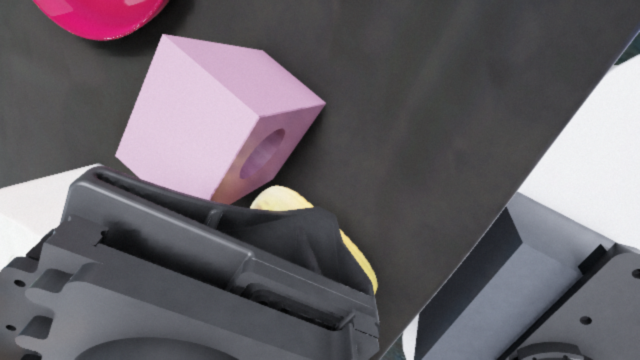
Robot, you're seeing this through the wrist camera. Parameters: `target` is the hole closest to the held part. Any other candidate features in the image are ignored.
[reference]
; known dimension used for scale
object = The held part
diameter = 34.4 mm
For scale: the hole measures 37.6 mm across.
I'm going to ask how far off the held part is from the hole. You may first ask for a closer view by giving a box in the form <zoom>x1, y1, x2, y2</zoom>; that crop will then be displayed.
<zoom>140, 100, 350, 310</zoom>
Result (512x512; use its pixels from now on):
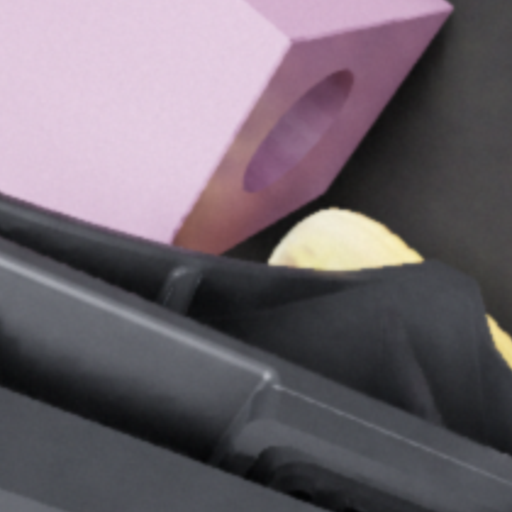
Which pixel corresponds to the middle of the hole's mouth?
(300, 132)
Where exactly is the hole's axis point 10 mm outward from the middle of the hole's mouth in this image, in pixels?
(331, 159)
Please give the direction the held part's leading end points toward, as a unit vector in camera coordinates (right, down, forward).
[-0.77, -0.63, 0.09]
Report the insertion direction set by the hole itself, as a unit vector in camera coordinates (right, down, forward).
[-0.76, -0.65, 0.08]
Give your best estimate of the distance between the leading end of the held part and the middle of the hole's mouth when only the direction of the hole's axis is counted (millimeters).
13 mm
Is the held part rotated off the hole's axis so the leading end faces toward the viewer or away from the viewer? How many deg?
away, 1°
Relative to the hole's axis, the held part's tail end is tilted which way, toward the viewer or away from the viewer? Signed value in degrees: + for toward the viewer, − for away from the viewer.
+1
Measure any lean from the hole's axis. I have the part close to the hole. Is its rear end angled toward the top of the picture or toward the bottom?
Top
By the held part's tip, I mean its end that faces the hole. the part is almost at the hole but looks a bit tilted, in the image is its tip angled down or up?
its tip is angled down.
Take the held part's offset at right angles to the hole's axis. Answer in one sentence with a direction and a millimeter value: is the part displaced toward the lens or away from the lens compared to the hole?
It is displaced 5 mm away from the lens.
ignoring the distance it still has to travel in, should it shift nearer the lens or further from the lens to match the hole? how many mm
nearer the lens, 5 mm
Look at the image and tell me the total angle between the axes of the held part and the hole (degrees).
2°
